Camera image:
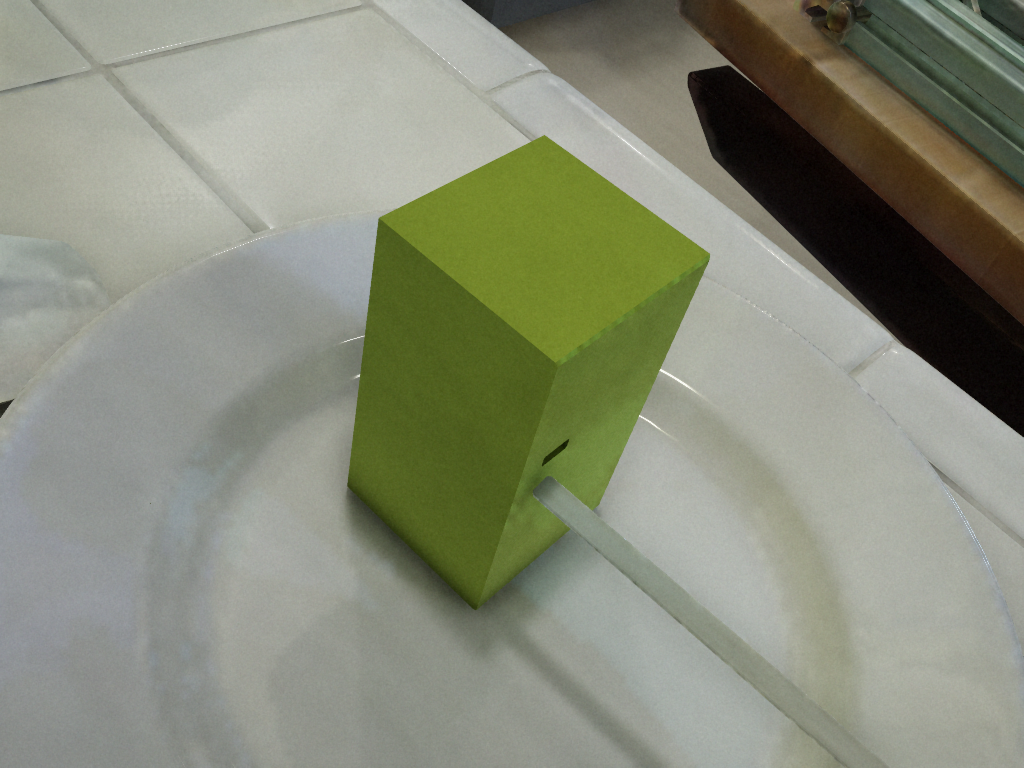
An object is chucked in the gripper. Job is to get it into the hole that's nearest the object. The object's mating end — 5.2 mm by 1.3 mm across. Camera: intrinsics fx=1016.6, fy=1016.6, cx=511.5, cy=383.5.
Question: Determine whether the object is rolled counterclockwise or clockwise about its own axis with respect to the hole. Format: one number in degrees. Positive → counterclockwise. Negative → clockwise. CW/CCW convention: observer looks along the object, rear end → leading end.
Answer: 18.8
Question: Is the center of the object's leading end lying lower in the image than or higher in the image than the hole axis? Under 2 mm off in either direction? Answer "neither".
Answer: lower
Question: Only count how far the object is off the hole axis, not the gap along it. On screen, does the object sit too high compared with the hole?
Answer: No
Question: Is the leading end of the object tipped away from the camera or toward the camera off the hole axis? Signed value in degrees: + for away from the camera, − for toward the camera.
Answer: -1.0
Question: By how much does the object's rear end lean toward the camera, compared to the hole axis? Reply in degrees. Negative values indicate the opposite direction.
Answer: -1.0
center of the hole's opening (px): [555, 452]
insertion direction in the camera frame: [-0.72, -0.61, 0.34]
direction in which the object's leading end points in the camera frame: [-0.72, -0.61, 0.33]
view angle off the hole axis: 74.2°
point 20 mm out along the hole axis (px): [641, 526]
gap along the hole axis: 1.3 mm
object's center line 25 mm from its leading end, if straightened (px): [647, 579]
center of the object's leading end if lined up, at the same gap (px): [560, 457]
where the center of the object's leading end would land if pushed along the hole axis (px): [534, 479]
